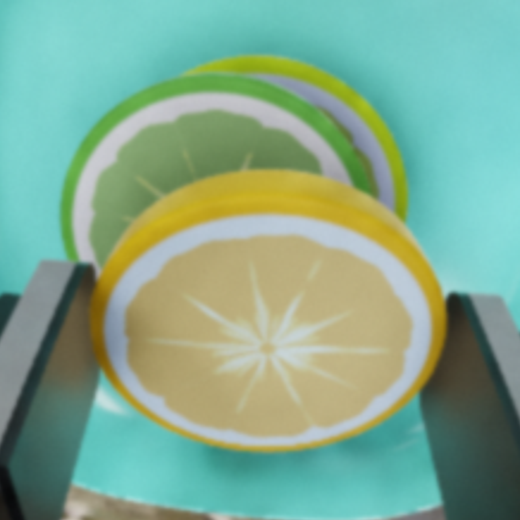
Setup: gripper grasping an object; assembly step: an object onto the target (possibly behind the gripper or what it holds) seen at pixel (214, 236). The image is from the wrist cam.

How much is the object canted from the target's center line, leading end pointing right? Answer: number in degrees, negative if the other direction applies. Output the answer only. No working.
-1
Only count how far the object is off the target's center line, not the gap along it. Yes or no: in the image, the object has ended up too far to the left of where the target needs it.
No
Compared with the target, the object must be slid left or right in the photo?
Left
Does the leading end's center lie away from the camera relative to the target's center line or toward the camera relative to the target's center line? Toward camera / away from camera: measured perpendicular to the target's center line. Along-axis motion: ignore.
Away
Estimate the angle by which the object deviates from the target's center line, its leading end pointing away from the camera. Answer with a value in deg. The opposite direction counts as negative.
-10
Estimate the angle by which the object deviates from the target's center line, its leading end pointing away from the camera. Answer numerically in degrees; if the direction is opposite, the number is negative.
-10
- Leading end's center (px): (267, 309)
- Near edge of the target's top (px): (224, 75)
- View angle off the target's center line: 26 degrees
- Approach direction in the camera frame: [0.02, -0.45, 0.89]
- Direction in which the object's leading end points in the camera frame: [0.02, -0.60, 0.80]
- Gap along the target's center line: 9.2 mm
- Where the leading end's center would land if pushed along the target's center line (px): (267, 279)
